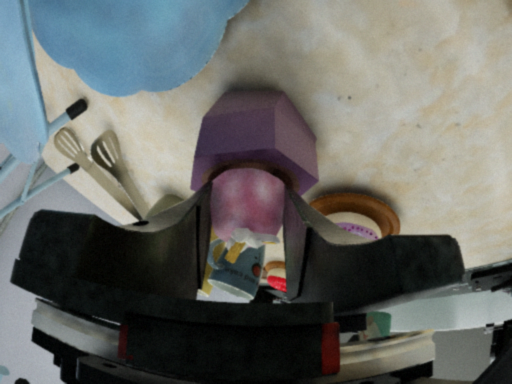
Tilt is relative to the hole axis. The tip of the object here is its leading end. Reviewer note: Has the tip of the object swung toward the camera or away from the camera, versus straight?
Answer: The tip has swung 12° away from the camera.
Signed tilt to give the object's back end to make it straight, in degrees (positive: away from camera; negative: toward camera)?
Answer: +12°
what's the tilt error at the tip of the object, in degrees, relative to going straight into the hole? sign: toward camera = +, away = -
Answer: -12°
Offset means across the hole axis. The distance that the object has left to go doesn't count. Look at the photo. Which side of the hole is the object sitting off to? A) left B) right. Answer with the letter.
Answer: A
